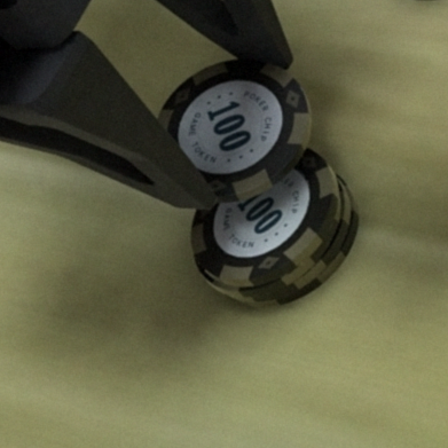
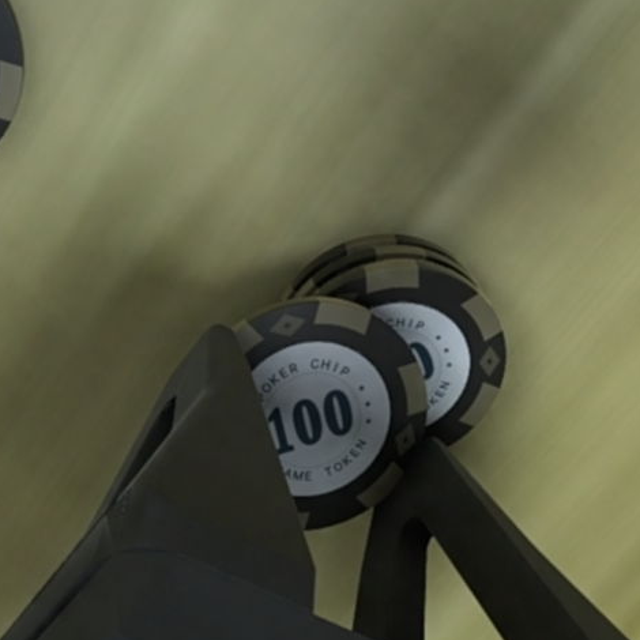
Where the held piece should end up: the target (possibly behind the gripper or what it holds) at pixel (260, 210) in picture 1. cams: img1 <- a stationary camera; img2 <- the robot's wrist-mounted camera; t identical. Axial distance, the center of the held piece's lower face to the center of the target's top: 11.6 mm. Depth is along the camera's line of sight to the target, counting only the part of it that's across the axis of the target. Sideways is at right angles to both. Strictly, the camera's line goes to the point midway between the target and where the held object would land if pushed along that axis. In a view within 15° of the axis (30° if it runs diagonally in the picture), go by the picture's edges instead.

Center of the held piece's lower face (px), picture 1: (233, 133)
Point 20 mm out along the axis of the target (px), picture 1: (221, 165)
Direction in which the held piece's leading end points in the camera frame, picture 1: [0.30, 0.50, 0.81]
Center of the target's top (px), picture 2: (394, 372)
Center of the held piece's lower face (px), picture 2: (306, 414)
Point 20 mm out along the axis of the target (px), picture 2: (416, 434)
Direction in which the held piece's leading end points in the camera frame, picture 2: [-0.22, -0.36, 0.91]
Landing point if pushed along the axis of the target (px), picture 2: (299, 379)
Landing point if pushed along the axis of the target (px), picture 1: (256, 159)
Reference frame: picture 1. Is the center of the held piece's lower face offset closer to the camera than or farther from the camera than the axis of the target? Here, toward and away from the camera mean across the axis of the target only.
Farther
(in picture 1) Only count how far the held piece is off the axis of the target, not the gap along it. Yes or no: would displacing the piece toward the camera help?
Yes
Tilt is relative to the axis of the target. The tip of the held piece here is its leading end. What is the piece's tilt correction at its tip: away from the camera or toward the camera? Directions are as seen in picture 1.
The tip needs 12° toward the camera.
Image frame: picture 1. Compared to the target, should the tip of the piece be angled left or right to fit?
Right.
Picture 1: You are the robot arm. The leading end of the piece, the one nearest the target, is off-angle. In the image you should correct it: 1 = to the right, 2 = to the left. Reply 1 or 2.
1
